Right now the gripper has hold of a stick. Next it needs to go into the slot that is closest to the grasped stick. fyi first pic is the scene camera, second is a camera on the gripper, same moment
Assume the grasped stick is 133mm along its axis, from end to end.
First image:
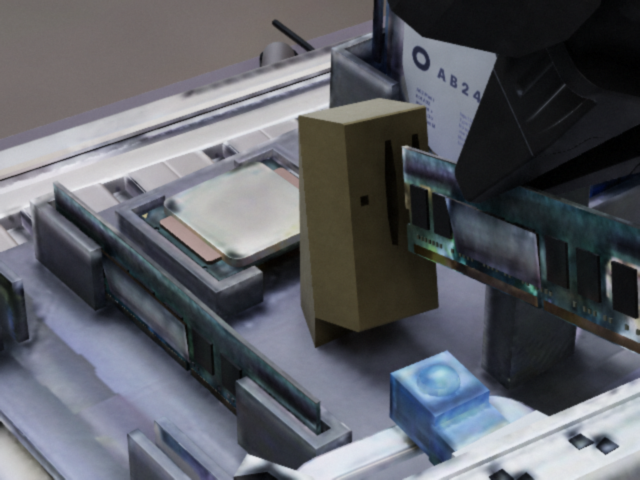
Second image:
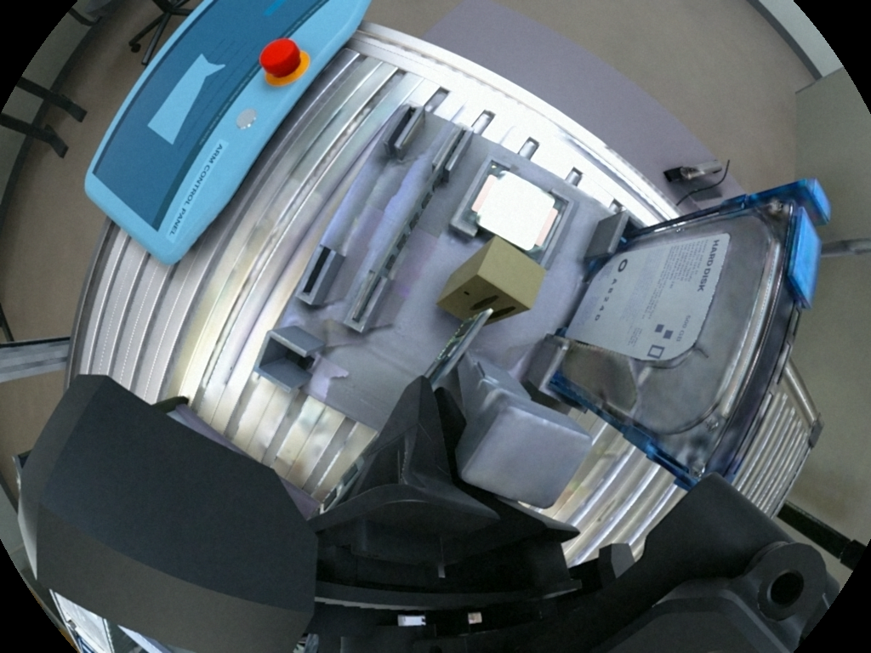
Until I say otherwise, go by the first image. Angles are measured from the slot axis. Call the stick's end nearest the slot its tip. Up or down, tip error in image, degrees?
Up 4°
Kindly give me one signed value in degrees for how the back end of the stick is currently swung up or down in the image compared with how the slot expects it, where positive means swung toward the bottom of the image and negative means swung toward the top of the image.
+4°
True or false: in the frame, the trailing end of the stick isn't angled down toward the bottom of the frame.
False
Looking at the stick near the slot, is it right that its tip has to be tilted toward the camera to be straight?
Yes
